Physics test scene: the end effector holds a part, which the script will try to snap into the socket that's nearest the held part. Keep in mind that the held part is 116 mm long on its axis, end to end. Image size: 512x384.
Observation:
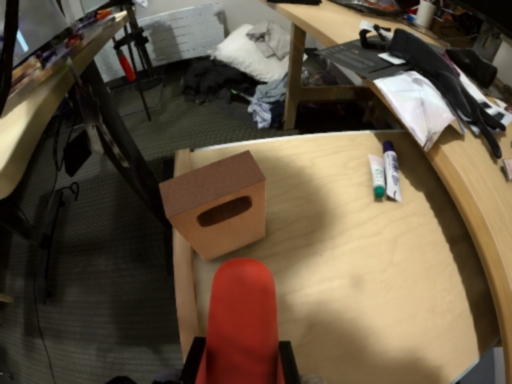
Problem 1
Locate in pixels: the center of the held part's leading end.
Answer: (244, 258)
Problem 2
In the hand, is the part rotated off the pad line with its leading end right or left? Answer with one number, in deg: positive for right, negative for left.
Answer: 0
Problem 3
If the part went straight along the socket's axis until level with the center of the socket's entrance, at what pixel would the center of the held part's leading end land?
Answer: (225, 215)
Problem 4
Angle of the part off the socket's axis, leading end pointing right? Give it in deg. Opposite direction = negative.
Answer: +26
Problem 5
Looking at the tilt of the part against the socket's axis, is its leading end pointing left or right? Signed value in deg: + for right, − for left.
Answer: +26
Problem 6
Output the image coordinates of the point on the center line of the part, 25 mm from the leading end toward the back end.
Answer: (243, 302)
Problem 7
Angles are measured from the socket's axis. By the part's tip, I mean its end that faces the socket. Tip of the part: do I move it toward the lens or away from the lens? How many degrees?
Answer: Away from the lens, 8°
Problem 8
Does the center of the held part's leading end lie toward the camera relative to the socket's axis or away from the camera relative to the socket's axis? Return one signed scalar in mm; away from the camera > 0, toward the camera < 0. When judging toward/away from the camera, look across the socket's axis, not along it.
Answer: +4.6
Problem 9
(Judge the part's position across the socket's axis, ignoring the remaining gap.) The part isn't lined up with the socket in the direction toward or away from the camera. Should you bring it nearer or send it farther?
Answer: Nearer
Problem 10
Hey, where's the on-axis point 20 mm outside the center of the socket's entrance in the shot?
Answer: (237, 241)
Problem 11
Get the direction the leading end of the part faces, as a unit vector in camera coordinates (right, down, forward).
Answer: [0.02, -0.92, 0.40]
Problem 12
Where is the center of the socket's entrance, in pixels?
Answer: (225, 212)
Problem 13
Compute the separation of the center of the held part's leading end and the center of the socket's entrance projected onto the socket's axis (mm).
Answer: 29.8 mm
